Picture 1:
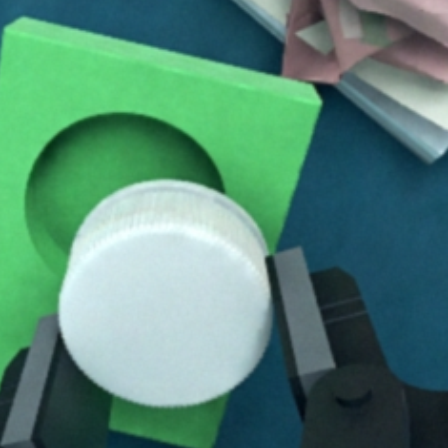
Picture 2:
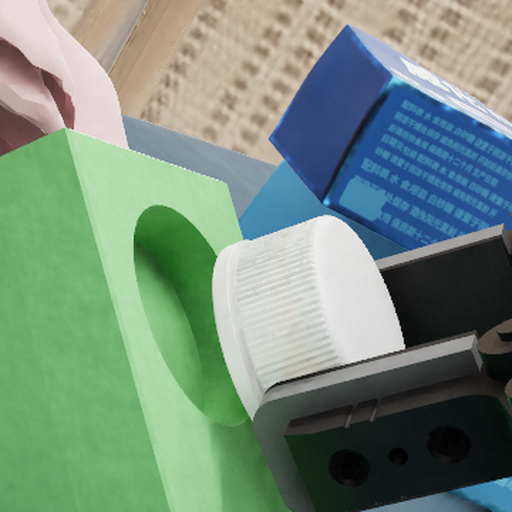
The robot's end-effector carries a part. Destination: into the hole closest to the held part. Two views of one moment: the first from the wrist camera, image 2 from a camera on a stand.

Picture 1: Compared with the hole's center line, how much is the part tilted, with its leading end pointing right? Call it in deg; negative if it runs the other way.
-1
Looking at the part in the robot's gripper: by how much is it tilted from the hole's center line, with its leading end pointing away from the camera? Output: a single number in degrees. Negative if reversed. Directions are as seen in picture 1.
-2
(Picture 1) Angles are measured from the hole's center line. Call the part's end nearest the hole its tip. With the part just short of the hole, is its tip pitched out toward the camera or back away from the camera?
Out toward the camera
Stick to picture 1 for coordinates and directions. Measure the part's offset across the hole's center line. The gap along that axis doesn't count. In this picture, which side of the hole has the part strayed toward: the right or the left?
It has strayed toward the right.
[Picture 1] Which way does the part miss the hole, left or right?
right
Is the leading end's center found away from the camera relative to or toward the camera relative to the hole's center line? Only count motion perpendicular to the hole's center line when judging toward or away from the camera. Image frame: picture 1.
Away
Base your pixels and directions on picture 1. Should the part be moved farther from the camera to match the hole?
No
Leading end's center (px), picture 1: [168, 272]
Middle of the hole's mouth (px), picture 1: [124, 212]
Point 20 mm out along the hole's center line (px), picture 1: [112, 255]
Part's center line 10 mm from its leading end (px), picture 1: [166, 299]
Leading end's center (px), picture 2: [266, 351]
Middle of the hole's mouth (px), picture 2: [197, 314]
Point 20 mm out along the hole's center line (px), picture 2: [303, 272]
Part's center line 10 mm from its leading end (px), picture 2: [319, 333]
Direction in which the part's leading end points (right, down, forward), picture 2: [-0.86, 0.32, 0.39]
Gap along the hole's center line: 6 mm
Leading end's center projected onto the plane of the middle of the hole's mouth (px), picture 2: [237, 362]
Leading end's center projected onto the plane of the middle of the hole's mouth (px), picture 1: [170, 260]
